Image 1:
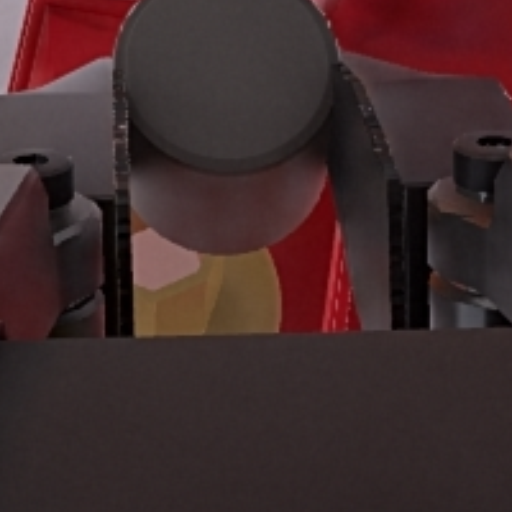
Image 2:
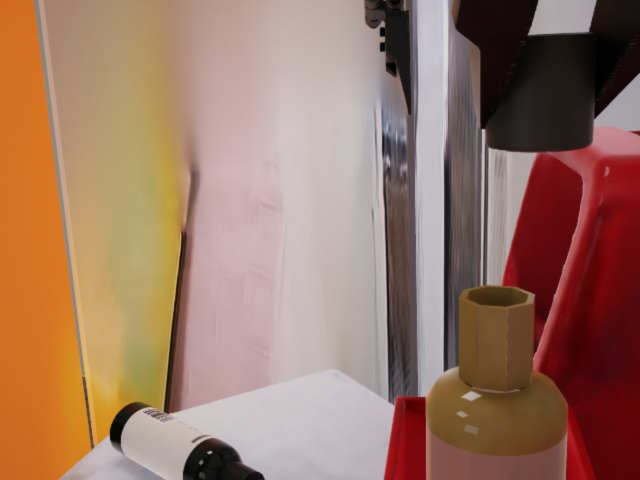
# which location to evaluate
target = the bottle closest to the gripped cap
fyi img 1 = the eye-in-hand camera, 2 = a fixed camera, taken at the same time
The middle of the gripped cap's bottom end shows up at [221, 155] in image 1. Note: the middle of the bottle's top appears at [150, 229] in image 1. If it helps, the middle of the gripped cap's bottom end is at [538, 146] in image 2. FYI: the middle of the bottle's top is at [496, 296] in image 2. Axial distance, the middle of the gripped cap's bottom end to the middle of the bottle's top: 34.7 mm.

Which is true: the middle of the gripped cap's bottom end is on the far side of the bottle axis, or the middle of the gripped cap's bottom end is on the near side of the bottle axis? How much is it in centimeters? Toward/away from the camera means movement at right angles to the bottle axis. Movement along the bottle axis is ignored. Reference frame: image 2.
0.3 cm to the near side

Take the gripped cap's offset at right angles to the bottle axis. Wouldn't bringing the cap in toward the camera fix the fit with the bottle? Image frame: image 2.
No

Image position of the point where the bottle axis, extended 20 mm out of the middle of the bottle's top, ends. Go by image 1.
[150, 165]

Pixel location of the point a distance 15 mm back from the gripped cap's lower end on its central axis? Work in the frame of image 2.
[539, 74]

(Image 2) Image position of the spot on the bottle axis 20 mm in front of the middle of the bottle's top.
[497, 211]

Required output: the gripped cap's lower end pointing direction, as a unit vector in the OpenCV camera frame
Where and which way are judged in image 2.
[0.05, 0.97, 0.24]

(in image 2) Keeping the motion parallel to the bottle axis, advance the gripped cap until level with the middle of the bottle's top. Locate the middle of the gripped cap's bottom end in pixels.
[534, 301]

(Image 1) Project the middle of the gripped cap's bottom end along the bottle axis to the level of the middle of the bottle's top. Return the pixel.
[213, 269]
